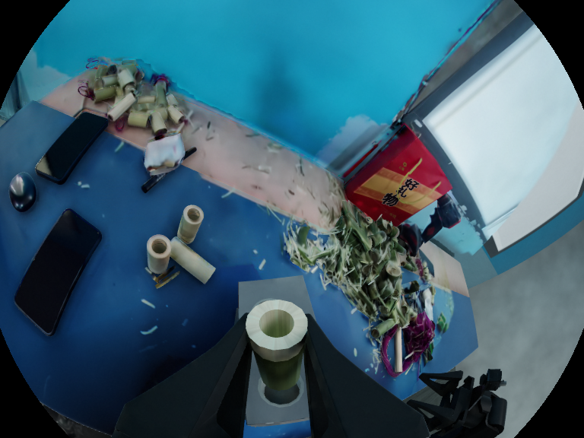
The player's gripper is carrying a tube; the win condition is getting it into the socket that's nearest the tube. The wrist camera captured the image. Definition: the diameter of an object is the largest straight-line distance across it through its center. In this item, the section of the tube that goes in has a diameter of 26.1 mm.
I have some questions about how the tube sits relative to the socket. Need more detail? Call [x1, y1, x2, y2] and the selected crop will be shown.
[180, 288, 330, 438]
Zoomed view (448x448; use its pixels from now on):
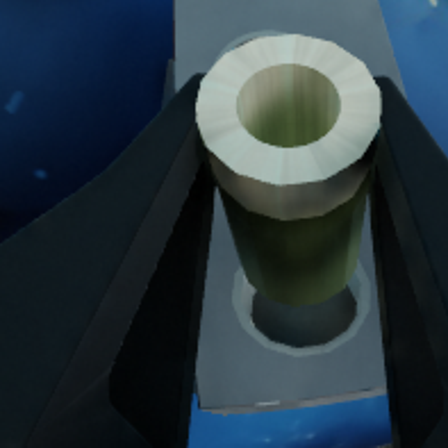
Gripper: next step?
Tilt the tube's back end 4° toward the bottom of the picture, pivoting on its leading end. Shift the tube 2.1 mm toward the bottom of the picture. Then push it straight in.
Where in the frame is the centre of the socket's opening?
(301, 293)
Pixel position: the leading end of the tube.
(298, 254)
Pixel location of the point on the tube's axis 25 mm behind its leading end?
(295, 211)
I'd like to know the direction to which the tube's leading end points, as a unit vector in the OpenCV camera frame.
[-0.02, 0.88, 0.48]
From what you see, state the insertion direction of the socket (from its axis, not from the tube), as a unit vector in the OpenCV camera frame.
[-0.01, 0.84, 0.54]
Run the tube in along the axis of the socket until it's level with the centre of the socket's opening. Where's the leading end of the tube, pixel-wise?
(303, 286)
